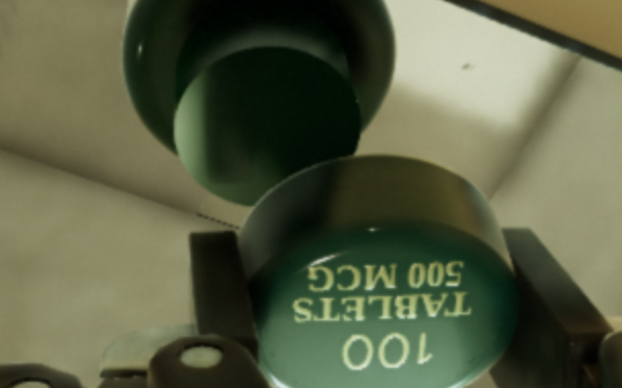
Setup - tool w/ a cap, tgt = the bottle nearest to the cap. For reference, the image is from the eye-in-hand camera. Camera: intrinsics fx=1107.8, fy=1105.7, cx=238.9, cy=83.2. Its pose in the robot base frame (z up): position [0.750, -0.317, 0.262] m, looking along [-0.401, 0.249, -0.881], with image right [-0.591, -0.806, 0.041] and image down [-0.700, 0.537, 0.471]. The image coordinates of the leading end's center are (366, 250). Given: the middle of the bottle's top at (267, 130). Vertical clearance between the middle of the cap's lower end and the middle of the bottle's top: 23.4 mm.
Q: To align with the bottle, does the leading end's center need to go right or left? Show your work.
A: Leading end at (366, 250), bottle at (267, 130)
Gap along the axis ≈ 23.4 mm
Pushed straight on, it lands at (346, 165)
Its miss has a component of 71.2 px right
Scale that way ≈ 6.05 px/mm
Offset = 71.2 / 6.05 = 11.8 mm
So: left

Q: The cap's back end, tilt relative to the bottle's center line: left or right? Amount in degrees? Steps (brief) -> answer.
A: Leading end at (366, 250)
10 mm back along its center line: (374, 301)
If it were straight, that would be at (376, 292)
The difference has a component of 3.3 px left
At about 7.11 px/mm, that's 3.3 / 7.11 = 0.5 mm
Its back end leans asin(0.5 / 10) = 3° that way, so its leading end points right
So: 3° left

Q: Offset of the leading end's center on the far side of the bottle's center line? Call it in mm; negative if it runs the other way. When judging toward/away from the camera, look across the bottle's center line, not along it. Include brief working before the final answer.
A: Leading end at (366, 250), bottle at (267, 130)
Gap along the axis ≈ 23.4 mm
Pushed straight on, it lands at (346, 165)
Its miss has a component of 49.1 px away from the camera
Scale that way ≈ 5.13 px/mm
Offset = 49.1 / 5.13 = 9.6 mm
So: 9.6

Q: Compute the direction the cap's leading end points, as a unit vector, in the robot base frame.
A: [0.12, -0.11, -0.99]

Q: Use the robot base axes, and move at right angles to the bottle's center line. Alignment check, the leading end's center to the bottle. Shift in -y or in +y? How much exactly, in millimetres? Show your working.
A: Move right ≈ -11.8 mm, along [-0.43, -0.90, 0.00]
Move away from the camera ≈ -9.6 mm, along [-0.90, 0.43, 0.00]
y: -11.8 × -0.9 + -9.6 × 0.43 = 6.5 mm
So: 6.5 mm +y

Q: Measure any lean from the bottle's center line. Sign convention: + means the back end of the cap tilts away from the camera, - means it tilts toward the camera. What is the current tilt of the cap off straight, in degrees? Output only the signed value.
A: +9

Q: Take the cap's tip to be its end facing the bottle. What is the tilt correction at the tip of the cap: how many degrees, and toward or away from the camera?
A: 9° away from the camera

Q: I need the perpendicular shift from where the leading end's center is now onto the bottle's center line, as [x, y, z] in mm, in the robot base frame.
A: [13.7, 6.4, 0.0]
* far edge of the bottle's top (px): (283, 206)
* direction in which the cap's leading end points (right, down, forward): [-0.02, -0.61, 0.79]
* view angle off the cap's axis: 47°
